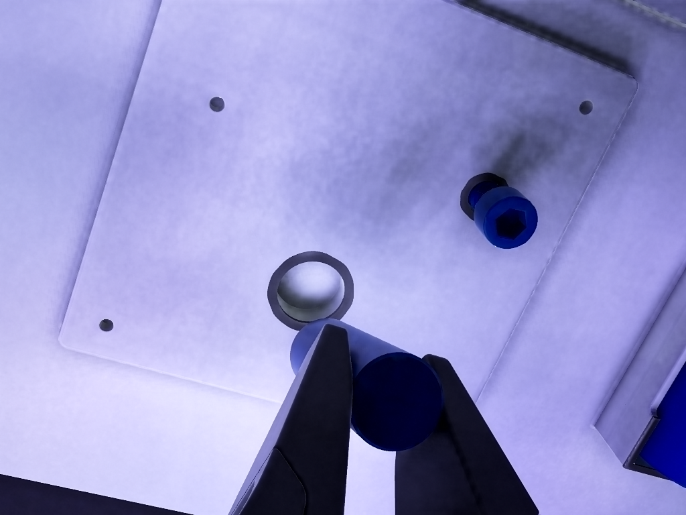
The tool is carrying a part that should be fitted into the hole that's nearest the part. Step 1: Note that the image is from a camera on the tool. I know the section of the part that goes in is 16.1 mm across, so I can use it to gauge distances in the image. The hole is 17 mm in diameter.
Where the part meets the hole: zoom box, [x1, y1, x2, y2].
[60, 95, 480, 515]
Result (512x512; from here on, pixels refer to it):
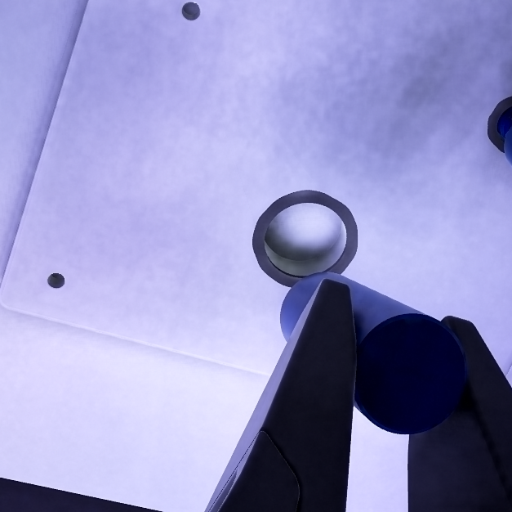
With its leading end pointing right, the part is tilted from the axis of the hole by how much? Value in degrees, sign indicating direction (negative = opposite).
-11
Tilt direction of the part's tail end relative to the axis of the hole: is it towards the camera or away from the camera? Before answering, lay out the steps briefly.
Leading end at (323, 316)
30 mm back along its center line: (370, 347)
If it were straight, that would be at (348, 415)
The difference has a component of 52.3 px towards the camera
At about 5.52 px/mm, that's 52.3 / 5.52 = 9.5 mm
Its tail end leans asin(9.5 / 30) = 18° that way, so its leading end points away from the camera
So: Towards
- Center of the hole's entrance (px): (306, 241)
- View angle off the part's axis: 16 degrees
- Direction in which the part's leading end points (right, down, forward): [-0.25, -0.04, 0.97]
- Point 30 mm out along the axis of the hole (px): (324, 314)
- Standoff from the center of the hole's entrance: 29.8 mm
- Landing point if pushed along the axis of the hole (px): (305, 243)
